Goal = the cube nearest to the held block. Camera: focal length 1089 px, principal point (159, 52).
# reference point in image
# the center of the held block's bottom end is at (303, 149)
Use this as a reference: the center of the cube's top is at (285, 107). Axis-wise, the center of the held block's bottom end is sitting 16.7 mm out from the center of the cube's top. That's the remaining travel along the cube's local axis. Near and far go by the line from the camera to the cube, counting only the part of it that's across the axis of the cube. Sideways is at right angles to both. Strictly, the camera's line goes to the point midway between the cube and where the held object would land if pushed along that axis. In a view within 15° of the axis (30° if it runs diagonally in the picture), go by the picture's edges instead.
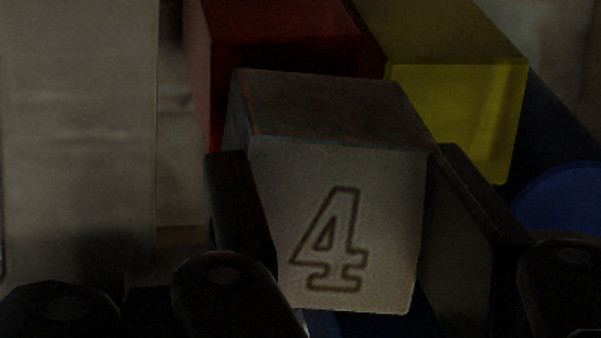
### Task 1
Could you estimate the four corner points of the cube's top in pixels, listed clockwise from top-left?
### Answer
(210, 40), (365, 34), (355, 169), (208, 176)
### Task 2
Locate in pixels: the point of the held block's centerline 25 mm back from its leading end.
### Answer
(330, 220)
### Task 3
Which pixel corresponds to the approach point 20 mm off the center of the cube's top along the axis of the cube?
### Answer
(305, 159)
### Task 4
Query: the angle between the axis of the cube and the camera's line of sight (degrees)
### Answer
29°
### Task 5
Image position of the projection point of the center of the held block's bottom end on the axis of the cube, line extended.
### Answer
(301, 150)
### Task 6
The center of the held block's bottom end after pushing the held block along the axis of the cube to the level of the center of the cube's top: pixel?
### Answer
(286, 106)
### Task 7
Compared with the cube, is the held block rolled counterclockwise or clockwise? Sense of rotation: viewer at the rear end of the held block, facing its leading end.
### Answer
Clockwise
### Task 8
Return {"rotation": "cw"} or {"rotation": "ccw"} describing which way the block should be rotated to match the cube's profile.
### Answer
{"rotation": "ccw"}
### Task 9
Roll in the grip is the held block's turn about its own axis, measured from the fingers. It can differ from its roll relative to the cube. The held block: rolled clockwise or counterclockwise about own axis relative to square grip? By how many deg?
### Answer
Clockwise, 8°
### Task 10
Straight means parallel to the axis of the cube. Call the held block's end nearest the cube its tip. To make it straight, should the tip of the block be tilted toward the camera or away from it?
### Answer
The tip should be tilted 4° toward the camera.
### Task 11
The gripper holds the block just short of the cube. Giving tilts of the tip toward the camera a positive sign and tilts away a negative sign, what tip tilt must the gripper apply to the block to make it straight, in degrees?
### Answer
+4°
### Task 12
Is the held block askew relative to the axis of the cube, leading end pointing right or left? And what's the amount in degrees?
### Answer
0°
